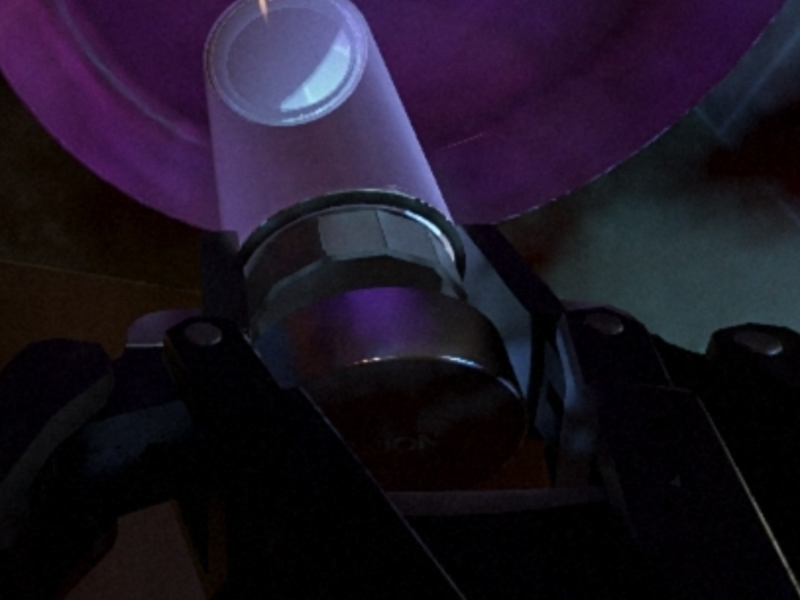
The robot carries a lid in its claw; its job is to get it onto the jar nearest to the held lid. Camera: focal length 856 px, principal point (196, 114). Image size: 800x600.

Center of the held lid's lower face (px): (370, 374)
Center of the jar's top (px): (359, 327)
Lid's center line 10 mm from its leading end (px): (382, 429)
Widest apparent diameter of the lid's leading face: 267 px
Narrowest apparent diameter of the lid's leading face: 157 px
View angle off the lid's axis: 56°
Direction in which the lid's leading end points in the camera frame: [-0.03, -0.61, 0.79]
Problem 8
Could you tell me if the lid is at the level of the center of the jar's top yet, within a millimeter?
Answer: No
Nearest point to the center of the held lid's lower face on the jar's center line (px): (369, 365)
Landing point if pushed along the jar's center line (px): (360, 336)
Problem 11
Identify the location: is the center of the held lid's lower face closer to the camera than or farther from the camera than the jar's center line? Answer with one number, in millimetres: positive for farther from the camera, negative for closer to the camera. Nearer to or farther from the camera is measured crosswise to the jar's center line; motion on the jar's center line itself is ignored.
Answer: 2.3
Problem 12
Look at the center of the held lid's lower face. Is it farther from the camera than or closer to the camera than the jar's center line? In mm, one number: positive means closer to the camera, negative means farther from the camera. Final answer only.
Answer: -2.3
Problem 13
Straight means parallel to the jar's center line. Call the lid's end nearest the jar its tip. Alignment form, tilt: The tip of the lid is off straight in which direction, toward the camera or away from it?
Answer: The tip is off straight by 2° toward the camera.
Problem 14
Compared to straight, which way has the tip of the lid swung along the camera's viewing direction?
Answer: Toward the camera
